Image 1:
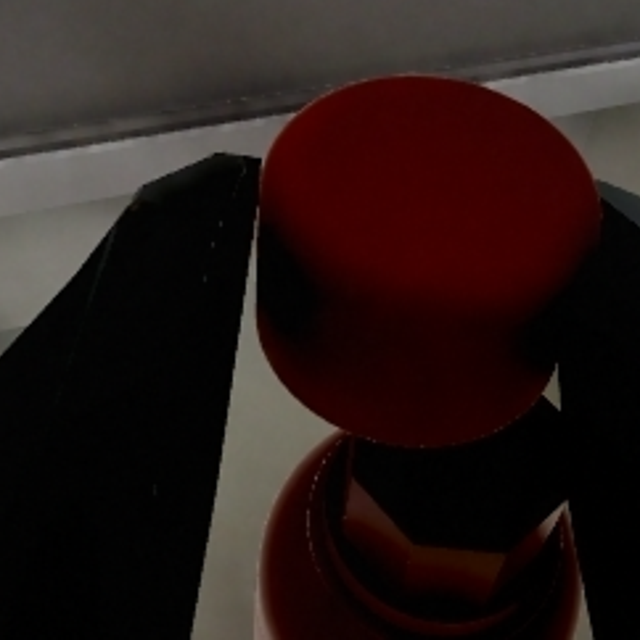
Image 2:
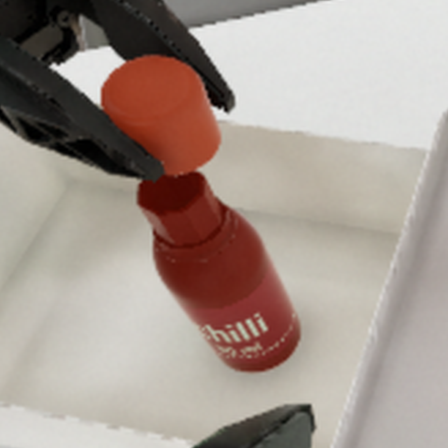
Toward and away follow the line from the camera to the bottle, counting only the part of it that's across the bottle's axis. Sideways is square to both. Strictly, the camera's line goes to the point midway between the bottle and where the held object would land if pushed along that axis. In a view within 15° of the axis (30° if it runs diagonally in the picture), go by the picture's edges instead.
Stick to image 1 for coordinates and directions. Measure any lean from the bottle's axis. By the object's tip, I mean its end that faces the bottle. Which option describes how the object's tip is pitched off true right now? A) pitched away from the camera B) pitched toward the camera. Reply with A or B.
B

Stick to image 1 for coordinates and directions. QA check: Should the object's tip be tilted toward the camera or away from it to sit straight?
The tip should be tilted 5° away from the camera.

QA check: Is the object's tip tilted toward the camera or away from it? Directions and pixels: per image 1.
The tip is tilted 5° toward the camera.

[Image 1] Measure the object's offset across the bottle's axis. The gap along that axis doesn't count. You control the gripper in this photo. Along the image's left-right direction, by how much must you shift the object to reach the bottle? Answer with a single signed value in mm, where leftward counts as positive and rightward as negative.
-8.8 mm

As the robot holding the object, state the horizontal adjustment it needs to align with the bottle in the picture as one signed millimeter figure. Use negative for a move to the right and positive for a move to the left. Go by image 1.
-8.8 mm

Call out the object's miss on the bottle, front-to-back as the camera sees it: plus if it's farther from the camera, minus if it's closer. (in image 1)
+2.7 mm
